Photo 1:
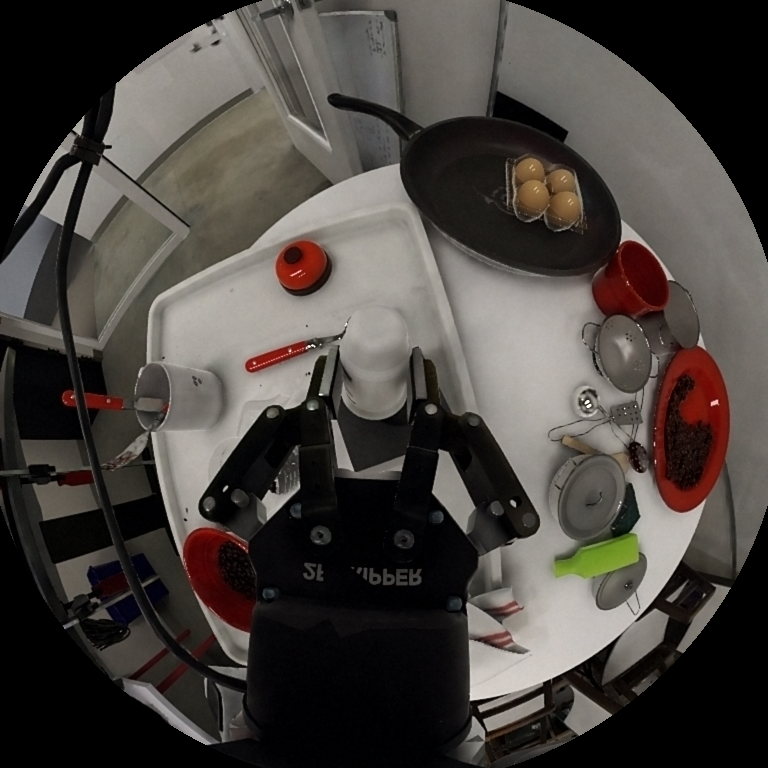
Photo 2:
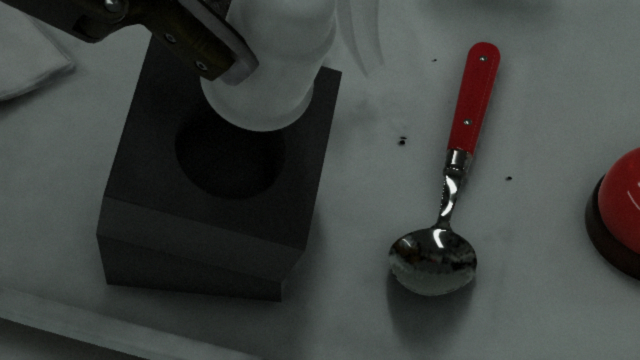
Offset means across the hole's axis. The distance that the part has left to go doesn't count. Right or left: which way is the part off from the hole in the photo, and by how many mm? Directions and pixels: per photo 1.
Left, 17.7 mm
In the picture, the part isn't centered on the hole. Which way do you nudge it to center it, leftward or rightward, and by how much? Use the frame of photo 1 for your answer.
Rightward, 17.7 mm
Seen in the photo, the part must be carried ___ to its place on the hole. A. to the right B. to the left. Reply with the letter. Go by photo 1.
A
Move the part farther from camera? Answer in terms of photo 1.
Yes
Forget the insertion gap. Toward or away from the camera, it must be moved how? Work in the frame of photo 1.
Away from the camera
